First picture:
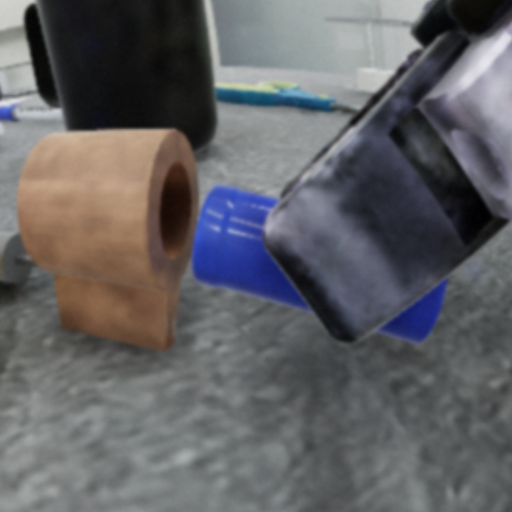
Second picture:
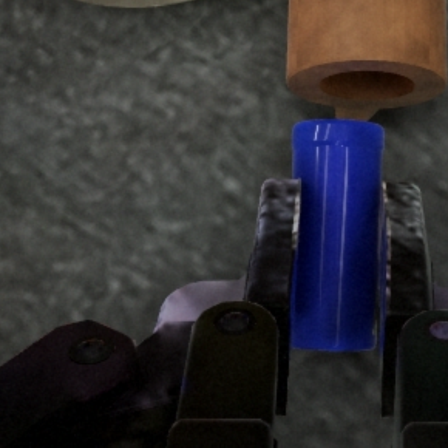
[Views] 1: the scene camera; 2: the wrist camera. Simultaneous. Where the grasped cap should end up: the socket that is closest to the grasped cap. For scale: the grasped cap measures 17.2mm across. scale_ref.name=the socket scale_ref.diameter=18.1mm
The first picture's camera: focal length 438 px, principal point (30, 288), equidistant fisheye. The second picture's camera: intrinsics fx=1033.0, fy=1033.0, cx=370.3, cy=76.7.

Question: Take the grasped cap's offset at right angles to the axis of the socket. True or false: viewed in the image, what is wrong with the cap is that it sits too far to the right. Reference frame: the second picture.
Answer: False
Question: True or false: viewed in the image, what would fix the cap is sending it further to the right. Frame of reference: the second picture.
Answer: True
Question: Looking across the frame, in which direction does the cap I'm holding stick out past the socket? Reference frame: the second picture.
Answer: To the left.
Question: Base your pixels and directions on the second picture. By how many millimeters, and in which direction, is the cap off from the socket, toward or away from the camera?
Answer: 2.0 mm away from the camera
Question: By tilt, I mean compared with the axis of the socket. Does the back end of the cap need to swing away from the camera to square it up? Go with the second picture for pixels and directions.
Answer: No
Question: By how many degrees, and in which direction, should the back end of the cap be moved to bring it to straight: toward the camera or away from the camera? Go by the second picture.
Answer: 6.8°, toward the camera
